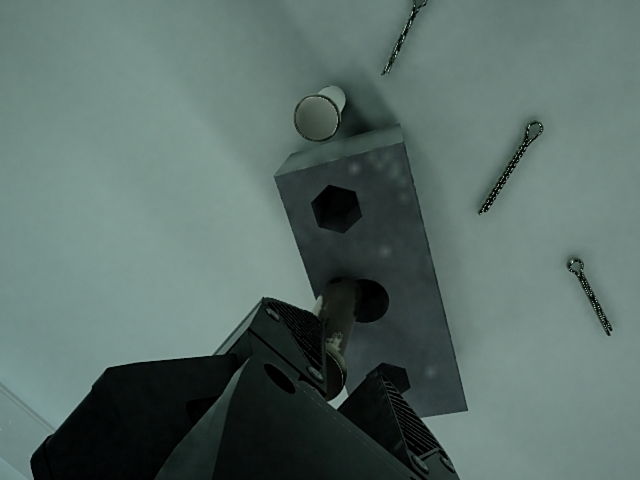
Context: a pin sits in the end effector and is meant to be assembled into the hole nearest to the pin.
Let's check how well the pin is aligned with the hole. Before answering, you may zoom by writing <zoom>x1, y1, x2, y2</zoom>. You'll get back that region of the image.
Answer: <zoom>270, 220, 430, 380</zoom>
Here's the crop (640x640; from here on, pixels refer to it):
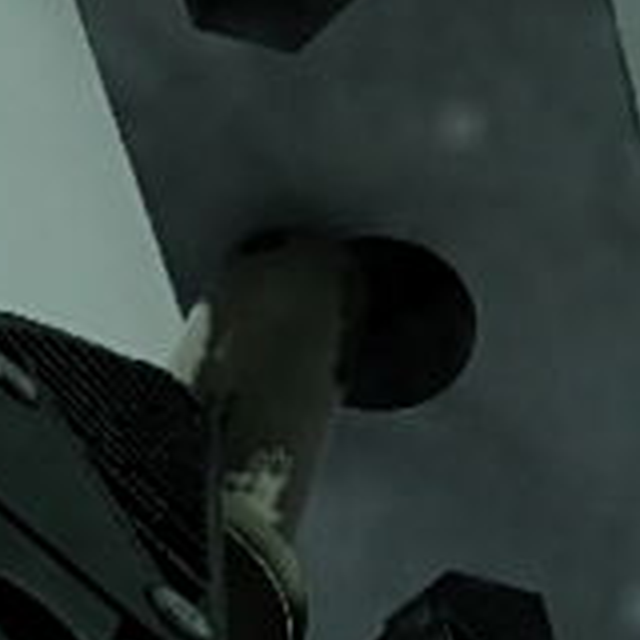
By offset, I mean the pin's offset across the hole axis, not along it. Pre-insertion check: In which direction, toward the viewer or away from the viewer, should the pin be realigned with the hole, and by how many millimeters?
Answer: Away from the viewer, 3.1 mm
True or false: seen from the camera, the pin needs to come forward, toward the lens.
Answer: False
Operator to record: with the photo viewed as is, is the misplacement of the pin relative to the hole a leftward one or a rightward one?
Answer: Leftward
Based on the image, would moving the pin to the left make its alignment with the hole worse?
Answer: Yes
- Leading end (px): (290, 299)
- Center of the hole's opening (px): (376, 325)
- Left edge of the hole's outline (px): (277, 313)
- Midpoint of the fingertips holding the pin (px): (177, 565)
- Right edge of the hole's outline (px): (476, 337)
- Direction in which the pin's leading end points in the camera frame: [0.23, -0.34, 0.91]
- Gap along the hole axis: 1.7 mm
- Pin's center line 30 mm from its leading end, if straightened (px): (269, 436)
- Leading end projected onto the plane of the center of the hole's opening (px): (291, 292)
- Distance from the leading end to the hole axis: 11.0 mm
